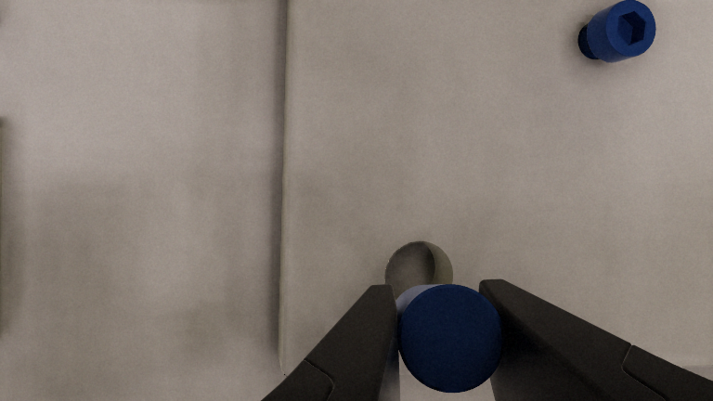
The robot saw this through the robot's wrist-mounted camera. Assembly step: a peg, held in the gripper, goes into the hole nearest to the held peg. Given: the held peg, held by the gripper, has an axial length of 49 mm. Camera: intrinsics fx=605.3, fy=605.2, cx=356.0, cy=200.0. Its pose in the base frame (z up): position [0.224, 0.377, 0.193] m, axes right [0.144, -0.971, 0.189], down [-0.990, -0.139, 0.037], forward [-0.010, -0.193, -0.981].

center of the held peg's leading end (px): (425, 319)
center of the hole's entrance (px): (419, 276)
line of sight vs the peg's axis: 5°
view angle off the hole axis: 19°
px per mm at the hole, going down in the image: 4.2
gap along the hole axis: 6.1 mm
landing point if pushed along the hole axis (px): (417, 314)

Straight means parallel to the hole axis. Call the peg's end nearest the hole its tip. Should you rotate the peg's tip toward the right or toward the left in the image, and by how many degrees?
Toward the left, 13°

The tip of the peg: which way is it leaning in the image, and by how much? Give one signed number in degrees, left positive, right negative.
-13°

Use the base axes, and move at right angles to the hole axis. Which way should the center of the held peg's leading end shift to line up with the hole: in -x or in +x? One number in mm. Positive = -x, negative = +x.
-8.9

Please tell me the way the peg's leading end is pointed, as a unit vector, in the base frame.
[-0.14, -0.24, -0.96]

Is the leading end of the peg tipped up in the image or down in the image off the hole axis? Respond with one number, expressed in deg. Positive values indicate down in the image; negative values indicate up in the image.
+10

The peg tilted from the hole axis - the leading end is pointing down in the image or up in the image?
down

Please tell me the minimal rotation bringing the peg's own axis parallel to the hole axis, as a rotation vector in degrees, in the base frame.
[14, -8, 0]

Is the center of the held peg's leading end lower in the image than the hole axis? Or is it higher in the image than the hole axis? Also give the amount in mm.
lower, 9.0 mm
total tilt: 16°
